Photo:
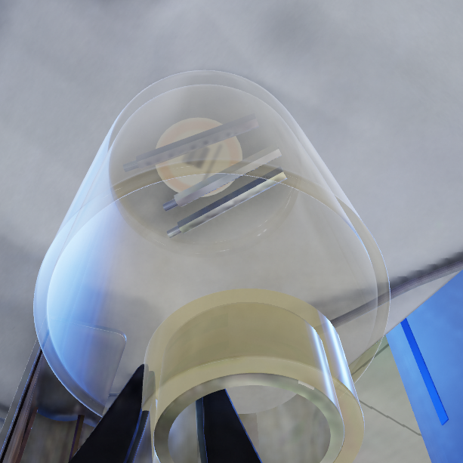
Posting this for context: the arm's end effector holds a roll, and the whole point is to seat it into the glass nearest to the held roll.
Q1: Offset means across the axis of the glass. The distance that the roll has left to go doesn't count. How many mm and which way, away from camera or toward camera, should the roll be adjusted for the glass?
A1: 3 mm toward the camera.
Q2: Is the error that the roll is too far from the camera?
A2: Yes
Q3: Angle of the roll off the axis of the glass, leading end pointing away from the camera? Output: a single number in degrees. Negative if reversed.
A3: -1
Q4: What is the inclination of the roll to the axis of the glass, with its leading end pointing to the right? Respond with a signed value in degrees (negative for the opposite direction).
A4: +2
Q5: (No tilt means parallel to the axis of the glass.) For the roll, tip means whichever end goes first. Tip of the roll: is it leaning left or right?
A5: Right.
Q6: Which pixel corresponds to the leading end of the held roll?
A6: (244, 366)
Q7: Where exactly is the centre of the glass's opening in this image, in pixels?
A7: (216, 322)
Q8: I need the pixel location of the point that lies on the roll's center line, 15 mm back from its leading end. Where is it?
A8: (248, 431)
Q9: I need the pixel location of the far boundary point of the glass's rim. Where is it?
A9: (227, 435)
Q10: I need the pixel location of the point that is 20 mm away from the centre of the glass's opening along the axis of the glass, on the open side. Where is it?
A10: (220, 395)
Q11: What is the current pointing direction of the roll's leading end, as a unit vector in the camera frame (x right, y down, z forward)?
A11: [-0.03, -0.44, 0.90]
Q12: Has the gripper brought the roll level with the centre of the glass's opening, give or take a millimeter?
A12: no
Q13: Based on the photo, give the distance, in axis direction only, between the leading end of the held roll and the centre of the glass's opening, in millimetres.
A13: 11 mm
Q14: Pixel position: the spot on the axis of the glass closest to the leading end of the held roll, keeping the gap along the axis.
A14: (218, 357)
